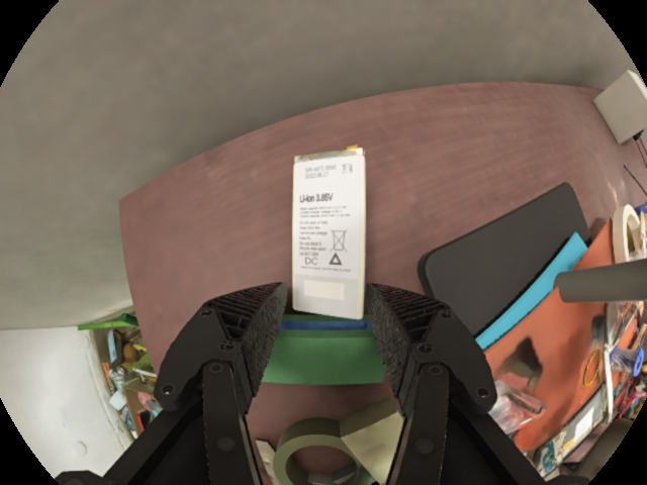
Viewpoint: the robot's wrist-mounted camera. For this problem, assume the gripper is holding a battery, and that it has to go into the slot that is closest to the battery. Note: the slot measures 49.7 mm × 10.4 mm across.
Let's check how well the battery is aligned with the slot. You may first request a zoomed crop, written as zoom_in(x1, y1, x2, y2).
zoom_in(180, 100, 460, 380)
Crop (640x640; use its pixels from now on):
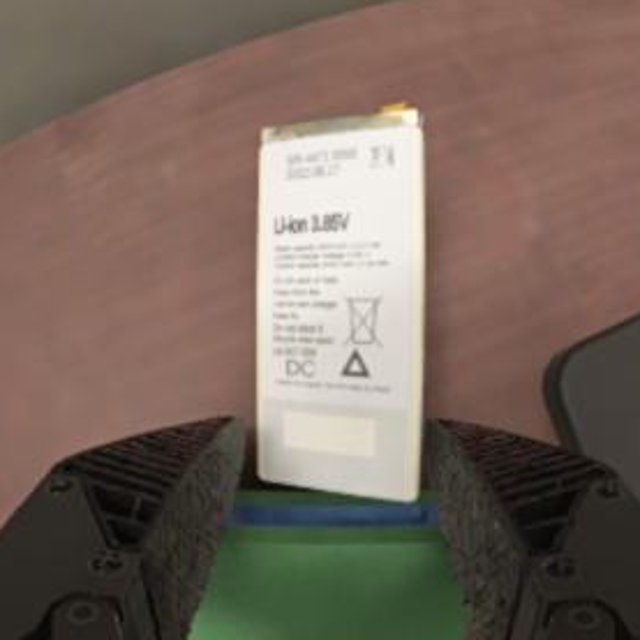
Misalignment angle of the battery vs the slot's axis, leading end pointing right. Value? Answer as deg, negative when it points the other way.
-1
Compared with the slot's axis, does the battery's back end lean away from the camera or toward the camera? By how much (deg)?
Away, 9°
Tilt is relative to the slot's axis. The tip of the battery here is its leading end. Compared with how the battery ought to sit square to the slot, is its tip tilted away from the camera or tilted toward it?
Toward it
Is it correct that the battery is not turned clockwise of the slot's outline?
No
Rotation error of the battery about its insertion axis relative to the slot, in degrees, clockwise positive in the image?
+24
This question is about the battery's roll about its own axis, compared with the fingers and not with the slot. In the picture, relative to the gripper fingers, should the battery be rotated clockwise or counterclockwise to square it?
It should be rotated counterclockwise.
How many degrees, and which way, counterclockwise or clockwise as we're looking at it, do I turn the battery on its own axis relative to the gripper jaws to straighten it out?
24 degrees counterclockwise
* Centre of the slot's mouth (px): (332, 515)
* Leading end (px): (334, 491)
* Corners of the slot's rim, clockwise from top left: (240, 504), (424, 504), (429, 524), (234, 524)
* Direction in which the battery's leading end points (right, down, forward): [-0.01, 1.00, 0.04]
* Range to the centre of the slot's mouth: 15.0 cm
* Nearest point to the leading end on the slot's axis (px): (332, 490)
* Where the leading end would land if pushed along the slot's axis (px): (334, 516)
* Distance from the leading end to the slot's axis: 0.7 mm
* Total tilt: 9°
